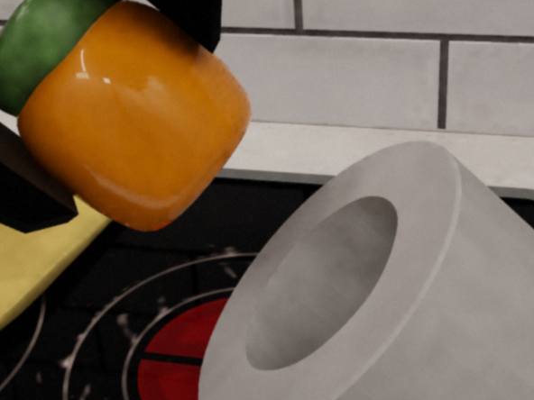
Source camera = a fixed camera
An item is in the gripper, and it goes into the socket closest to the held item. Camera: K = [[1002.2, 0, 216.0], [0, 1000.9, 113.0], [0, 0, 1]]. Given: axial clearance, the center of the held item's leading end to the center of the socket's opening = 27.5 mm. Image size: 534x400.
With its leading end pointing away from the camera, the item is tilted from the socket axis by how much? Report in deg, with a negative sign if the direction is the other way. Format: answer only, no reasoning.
-8
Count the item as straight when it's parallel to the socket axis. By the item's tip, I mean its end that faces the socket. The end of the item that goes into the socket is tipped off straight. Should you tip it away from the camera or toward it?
away
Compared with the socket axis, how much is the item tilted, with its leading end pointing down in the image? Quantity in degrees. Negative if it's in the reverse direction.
1
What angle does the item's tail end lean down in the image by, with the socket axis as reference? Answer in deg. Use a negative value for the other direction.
-1
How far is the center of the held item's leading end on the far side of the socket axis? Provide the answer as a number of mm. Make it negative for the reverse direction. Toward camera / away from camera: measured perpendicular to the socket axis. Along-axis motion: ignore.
10.0
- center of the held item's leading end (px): (206, 176)
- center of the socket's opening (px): (318, 280)
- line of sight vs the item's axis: 82°
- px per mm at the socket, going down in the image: 5.3
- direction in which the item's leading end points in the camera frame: [0.75, 0.65, 0.10]
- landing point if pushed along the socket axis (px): (307, 260)
